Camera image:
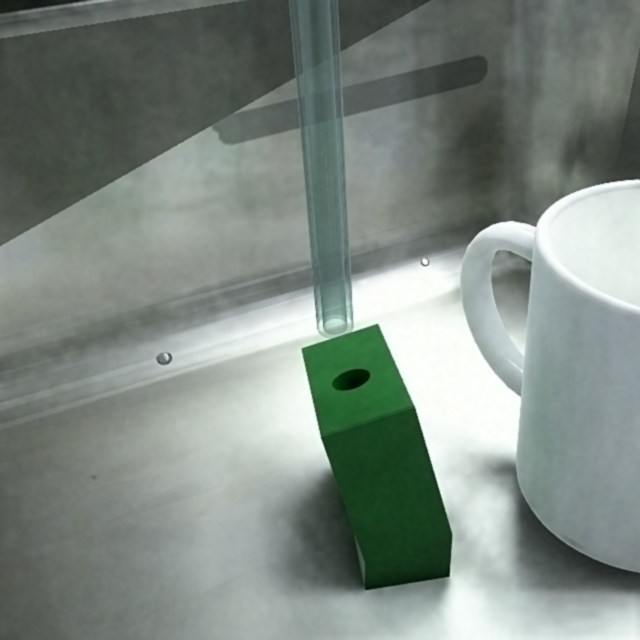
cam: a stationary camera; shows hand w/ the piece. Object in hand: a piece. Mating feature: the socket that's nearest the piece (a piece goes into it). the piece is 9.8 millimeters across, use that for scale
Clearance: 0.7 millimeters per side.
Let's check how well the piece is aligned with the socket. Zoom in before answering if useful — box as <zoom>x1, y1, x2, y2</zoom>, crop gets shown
<zoom>220, 210, 500, 490</zoom>
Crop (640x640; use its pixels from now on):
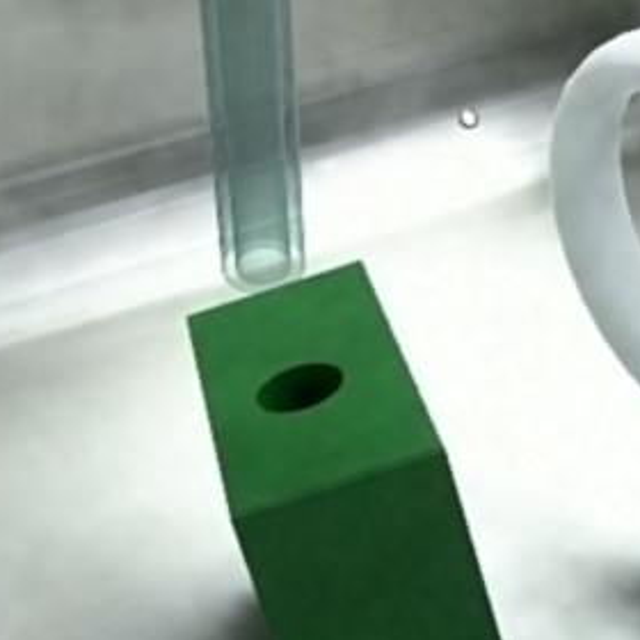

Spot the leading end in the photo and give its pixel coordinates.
(263, 266)

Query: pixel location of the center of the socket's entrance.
(299, 387)

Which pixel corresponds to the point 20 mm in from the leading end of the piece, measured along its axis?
(254, 132)

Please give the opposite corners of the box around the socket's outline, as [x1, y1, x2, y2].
[256, 363, 343, 412]

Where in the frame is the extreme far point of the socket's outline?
(293, 367)

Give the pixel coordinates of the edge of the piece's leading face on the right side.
(304, 259)

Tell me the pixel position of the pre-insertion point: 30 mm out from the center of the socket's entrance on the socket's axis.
(230, 173)

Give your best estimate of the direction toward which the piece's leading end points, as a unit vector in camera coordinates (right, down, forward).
[0.06, 0.75, 0.65]

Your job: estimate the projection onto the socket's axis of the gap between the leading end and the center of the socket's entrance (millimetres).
18.8

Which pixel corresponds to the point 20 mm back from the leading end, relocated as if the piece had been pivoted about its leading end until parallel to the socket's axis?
(214, 115)

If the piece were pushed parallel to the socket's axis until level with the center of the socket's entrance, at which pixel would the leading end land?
(306, 400)

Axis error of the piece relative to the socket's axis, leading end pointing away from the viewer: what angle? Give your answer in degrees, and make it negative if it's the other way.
+17.8

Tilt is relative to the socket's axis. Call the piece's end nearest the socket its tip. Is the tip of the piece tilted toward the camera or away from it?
away

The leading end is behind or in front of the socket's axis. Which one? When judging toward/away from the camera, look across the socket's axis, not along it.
In front

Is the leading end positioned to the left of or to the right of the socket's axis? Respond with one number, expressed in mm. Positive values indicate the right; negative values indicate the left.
+0.3

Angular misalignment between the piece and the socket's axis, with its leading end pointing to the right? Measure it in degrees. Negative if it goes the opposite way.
-10.5

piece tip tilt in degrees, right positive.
-10.5
